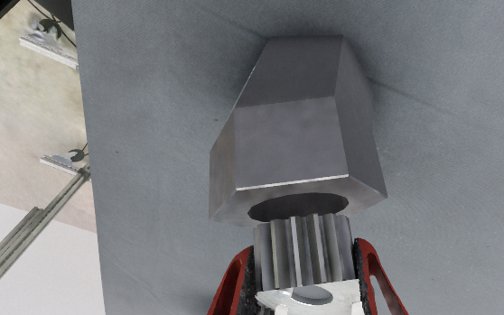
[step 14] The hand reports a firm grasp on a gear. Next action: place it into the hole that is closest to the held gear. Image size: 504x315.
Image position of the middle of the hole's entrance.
(298, 209)
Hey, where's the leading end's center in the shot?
(301, 223)
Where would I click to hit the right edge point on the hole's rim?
(348, 203)
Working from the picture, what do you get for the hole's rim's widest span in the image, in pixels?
101
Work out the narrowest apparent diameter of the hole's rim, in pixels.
28
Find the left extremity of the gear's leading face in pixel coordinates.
(253, 229)
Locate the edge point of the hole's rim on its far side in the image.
(300, 221)
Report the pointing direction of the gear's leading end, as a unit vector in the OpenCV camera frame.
[-0.12, -0.91, 0.39]
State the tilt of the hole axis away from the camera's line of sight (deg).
74
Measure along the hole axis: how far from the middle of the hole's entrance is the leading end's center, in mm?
4.5 mm
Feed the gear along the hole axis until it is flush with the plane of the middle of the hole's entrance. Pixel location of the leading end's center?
(300, 213)
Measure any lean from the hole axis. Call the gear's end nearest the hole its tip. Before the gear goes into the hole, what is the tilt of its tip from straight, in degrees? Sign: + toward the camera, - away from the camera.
+4°
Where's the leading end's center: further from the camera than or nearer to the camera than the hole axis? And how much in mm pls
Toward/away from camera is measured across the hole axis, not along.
6.8 mm further
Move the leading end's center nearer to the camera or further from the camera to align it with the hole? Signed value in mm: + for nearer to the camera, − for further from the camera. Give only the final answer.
6.8
